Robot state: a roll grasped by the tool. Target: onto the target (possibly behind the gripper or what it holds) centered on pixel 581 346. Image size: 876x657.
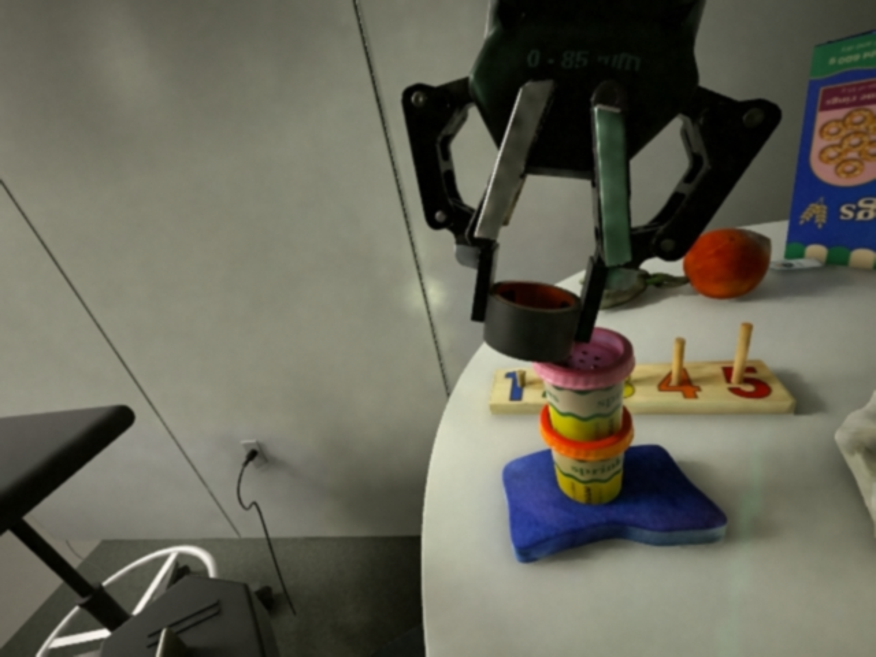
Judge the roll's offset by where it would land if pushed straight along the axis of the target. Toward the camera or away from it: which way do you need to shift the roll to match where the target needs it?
Away

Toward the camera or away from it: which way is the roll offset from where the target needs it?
Toward

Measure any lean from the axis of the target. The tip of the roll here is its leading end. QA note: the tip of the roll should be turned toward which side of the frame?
Right

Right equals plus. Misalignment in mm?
-27.2 mm

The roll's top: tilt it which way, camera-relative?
Toward the camera.

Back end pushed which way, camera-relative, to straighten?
Toward the camera.
